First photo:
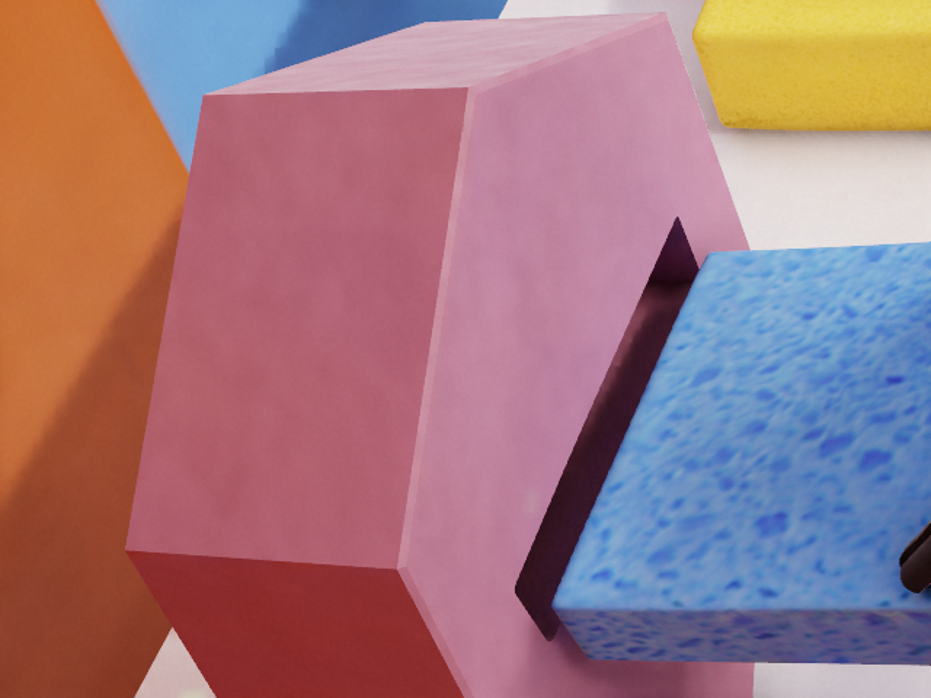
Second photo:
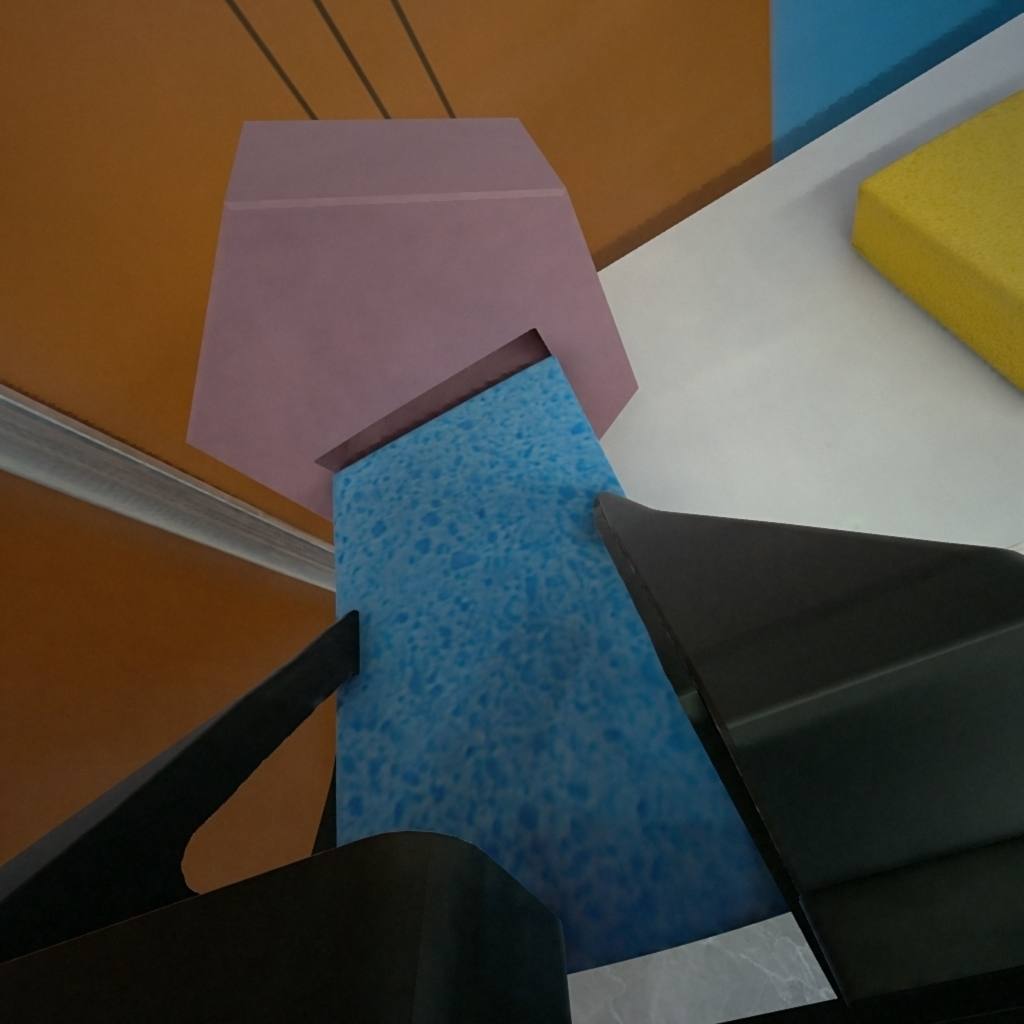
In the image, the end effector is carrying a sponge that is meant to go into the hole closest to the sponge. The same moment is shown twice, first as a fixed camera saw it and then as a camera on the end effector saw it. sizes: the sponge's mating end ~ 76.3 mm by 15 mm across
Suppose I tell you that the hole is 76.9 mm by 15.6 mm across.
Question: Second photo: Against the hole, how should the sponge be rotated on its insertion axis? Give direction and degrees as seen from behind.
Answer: Anticlockwise 2°
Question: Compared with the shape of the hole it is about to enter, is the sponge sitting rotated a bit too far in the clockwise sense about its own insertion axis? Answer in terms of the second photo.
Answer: Yes
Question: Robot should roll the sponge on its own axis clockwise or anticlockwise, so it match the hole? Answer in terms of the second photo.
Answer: anticlockwise
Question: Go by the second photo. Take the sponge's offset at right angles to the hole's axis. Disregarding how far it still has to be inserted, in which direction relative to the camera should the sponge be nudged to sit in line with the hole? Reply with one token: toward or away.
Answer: toward
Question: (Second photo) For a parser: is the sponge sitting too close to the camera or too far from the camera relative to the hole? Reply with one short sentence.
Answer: It is too far from the camera.
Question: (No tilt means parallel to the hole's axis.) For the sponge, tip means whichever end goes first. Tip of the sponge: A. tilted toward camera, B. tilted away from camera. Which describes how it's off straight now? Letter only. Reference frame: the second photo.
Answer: B
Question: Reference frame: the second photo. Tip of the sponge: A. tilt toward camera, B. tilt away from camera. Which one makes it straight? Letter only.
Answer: A
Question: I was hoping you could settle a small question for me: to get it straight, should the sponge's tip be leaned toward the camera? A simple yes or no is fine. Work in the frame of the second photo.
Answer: Yes
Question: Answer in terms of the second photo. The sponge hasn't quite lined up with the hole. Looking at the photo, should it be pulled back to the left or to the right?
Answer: It should be pulled back to the left.
